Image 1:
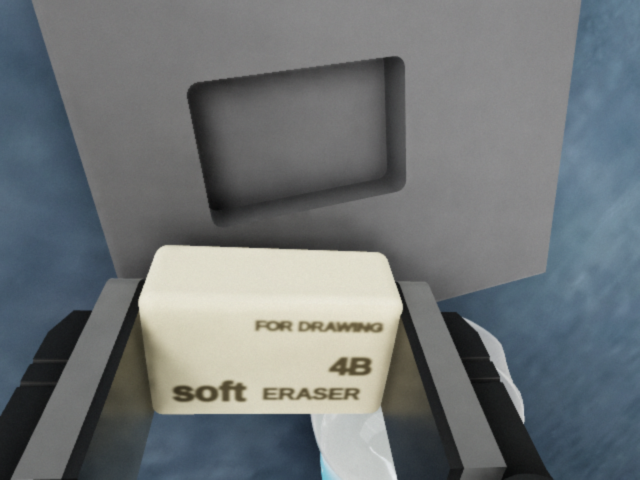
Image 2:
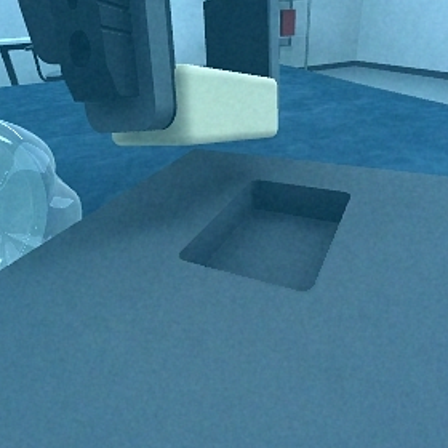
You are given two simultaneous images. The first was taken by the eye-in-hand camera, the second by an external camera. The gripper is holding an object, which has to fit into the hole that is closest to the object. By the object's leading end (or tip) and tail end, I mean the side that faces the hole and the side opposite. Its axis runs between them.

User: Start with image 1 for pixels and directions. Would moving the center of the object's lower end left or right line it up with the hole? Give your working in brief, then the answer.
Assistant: Leading end at (272, 302), hole at (308, 143)
Gap along the axis ≈ 12.4 mm
Pushed straight in, it lands at (258, 272)
Its miss has a component of 54.0 px left
Scale that way ≈ 4.87 px/mm
Offset = 54.0 / 4.87 = 11.1 mm
So: right
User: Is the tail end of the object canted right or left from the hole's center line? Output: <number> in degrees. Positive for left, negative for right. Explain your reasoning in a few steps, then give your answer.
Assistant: Leading end at (272, 302)
10 mm back along its center line: (271, 339)
If it were straight, that would be at (285, 332)
The difference has a component of 13.6 px left
At about 5.83 px/mm, that's 13.6 / 5.83 = 2.3 mm
Its tail end leans asin(2.3 / 10) = 13° that way, so its leading end points right
So: 13
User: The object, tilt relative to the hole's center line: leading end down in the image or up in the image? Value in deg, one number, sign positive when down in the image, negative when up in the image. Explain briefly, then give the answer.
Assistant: Leading end at (272, 302)
10 mm back along its center line: (271, 339)
If it were straight, that would be at (285, 332)
The difference has a component of 6.3 px down in the image
At about 4.87 px/mm, that's 6.3 / 4.87 = 1.3 mm
Its tail end leans asin(1.3 / 10) = 7° that way, so its leading end points up in the image
So: -7
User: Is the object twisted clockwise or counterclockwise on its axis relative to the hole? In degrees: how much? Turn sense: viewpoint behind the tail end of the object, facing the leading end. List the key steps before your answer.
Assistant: Across its leading end, its midline runs from (162, 300) to (376, 304)
Matched to the hole, that would run from (165, 313) to (377, 291)
So it's rolled about 9° clockwise
So: 9° clockwise
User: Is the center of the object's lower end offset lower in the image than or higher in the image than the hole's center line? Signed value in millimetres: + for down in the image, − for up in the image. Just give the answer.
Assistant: 26.5
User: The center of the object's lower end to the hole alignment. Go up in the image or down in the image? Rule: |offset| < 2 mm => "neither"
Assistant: up
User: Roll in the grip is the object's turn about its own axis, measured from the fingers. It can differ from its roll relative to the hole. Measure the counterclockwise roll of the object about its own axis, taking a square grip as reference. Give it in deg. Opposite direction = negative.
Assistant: -1
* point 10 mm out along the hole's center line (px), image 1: (324, 156)
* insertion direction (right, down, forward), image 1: [-0.31, -0.40, 0.86]
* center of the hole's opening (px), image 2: (274, 221)
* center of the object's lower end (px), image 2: (202, 141)
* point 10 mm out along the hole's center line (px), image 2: (274, 181)
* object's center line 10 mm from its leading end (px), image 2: (199, 102)
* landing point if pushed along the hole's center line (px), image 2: (205, 183)
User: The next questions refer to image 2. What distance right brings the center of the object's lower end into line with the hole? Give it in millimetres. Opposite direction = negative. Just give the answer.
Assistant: 16.9
